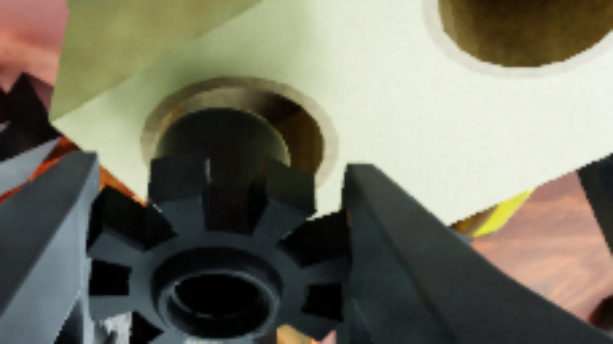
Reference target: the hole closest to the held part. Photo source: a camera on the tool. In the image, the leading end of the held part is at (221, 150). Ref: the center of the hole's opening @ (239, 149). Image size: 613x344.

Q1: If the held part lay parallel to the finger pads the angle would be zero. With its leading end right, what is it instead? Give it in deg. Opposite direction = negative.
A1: 0

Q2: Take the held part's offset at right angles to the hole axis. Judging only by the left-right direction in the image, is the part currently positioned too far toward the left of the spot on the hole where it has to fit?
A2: Yes

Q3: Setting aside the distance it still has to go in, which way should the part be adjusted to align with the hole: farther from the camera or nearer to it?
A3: Farther

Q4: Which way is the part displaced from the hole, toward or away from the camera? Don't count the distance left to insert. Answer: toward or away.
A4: toward

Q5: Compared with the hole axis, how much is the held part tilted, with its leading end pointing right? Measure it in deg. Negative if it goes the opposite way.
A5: 0

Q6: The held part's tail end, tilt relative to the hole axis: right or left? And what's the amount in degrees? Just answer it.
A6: 0°

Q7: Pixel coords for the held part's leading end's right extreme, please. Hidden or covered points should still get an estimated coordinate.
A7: (288, 152)

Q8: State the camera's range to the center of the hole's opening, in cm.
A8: 12.6 cm

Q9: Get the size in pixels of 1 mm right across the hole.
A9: 9.4

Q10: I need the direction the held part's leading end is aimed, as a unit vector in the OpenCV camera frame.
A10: [0.02, -0.66, 0.75]

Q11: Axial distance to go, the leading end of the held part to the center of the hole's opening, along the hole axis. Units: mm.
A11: 2.6 mm

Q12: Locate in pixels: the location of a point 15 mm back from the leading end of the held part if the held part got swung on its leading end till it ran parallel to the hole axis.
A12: (216, 266)
